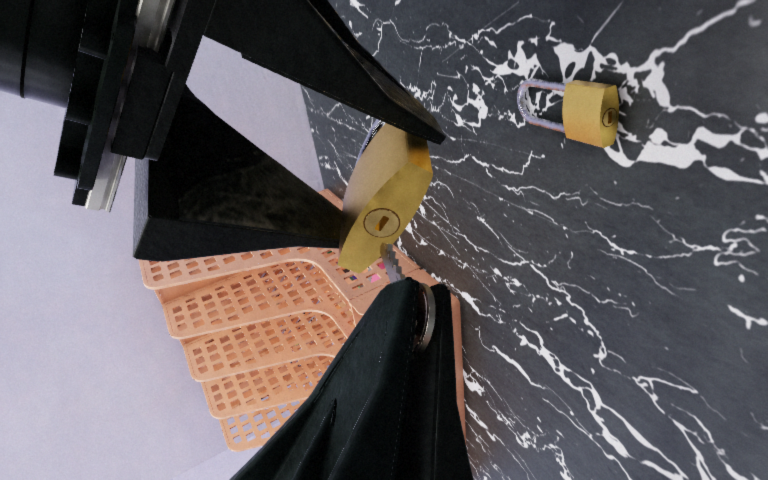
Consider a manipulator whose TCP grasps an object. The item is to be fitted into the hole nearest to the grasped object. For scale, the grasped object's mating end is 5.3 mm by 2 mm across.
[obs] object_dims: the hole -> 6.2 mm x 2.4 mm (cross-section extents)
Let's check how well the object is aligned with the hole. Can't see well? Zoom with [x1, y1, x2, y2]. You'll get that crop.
[330, 180, 450, 300]
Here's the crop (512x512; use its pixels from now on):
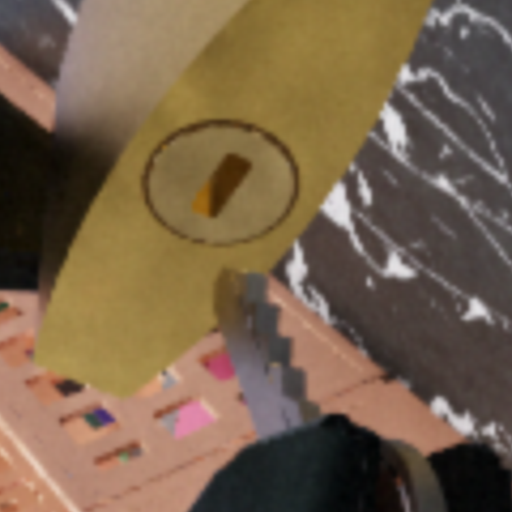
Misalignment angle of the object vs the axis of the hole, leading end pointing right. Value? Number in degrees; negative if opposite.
-12
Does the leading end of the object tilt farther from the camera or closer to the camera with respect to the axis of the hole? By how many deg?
Farther, 4°
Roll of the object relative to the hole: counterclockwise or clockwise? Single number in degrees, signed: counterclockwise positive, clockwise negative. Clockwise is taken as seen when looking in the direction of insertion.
10
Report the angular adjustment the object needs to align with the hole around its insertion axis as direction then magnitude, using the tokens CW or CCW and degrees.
CW 10
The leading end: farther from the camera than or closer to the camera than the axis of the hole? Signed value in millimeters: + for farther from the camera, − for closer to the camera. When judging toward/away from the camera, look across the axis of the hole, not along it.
-0.5
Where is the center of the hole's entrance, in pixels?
(221, 186)
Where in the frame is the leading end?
(228, 277)
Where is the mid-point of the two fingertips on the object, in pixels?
(292, 488)
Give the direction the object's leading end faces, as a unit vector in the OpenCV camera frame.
[-0.22, -0.56, 0.80]
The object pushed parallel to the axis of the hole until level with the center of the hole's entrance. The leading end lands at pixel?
(225, 181)
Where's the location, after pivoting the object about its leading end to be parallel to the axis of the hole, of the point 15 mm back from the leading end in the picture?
(232, 425)
